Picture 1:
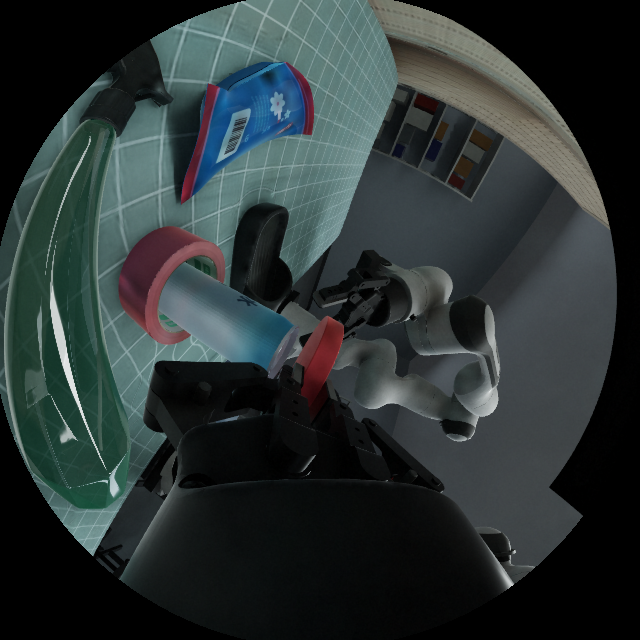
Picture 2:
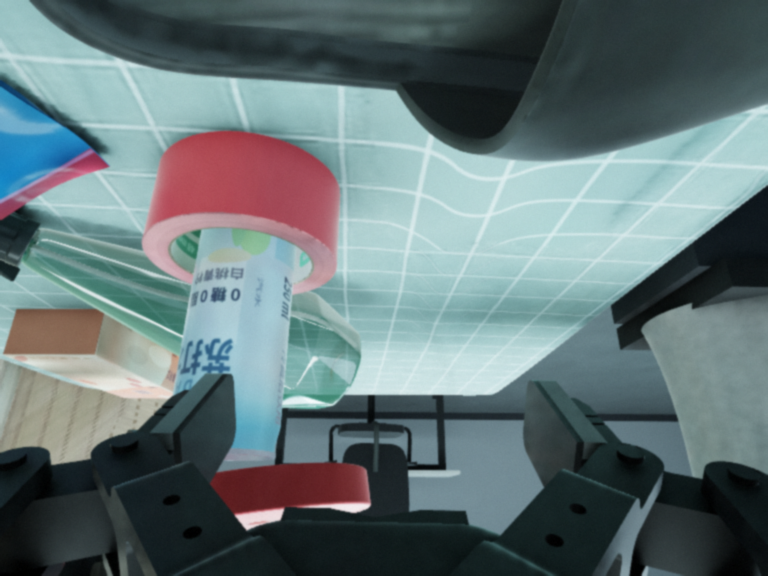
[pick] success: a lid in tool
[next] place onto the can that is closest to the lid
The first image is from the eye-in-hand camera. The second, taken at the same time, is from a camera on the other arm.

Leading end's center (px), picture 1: (299, 364)
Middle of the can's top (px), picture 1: (283, 354)
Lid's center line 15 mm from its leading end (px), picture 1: (314, 372)
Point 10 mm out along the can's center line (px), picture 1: (295, 361)
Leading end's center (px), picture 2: (257, 486)
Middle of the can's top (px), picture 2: (221, 457)
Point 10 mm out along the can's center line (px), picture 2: (218, 480)
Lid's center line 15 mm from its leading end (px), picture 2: (258, 523)
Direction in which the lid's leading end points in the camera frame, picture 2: [-0.14, -0.87, 0.47]
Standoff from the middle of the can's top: 12.5 mm
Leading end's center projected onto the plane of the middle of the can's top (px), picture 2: (260, 456)
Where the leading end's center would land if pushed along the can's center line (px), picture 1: (286, 357)
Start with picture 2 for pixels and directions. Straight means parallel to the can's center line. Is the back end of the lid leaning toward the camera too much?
Yes
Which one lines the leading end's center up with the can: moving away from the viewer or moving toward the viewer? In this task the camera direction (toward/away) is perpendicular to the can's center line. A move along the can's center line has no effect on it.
Away
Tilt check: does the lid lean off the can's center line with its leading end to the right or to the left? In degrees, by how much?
Left, 7.1 degrees
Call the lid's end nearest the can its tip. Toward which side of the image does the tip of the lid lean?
Left
